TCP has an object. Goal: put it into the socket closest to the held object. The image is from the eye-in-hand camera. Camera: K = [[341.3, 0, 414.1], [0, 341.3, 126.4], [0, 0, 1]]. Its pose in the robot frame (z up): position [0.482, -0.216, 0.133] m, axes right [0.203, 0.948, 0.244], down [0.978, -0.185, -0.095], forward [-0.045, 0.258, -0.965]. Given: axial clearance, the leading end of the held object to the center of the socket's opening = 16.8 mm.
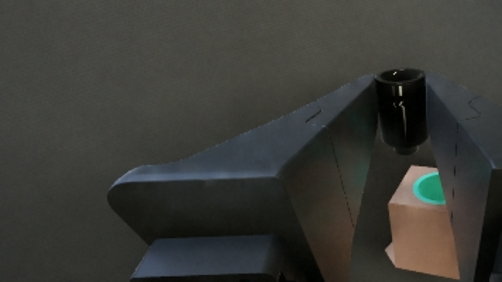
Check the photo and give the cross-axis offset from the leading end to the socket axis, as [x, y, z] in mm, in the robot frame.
[2.3, 11.4, 4.5]
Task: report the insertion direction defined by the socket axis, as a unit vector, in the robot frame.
[0.89, 0.00, -0.46]
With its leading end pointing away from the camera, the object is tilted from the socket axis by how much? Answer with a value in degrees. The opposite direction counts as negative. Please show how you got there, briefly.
Leading end at [406, 149]
20 mm back along its center line: [402, 100]
If it were straight, that would be at [402, 100]
The difference has a component of 0.4 px toward the camera
At about 0.94 px/mm, that's 0.4 / 0.94 = 0.4 mm
Its rear end leans asin(0.4 / 20) = 1° that way, so its leading end points away from the camera
=> 1
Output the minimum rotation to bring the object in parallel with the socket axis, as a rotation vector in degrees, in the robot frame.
[0, -1, 0]
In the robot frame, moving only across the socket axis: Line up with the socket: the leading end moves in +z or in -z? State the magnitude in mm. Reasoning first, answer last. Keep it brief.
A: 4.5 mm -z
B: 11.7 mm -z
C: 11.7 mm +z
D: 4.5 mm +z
Move right ≈ 12.4 mm, along [0.14, 0.95, 0.27]
Move away from the camera ≈ -1.4 mm, along [-0.44, 0.30, -0.85]
z: 12.4 × 0.27 + -1.4 × -0.85 = 4.5 mm
=> D
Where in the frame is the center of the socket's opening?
[441, 187]
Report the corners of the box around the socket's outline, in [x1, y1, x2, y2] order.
[417, 174, 464, 201]
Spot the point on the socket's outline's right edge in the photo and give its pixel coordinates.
[464, 185]
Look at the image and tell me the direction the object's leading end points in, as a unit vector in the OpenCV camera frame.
[0.06, 0.90, 0.42]
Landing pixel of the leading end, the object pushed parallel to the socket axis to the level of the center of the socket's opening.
[409, 186]
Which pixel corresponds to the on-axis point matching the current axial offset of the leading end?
[439, 149]
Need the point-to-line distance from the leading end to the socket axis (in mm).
12.5 mm
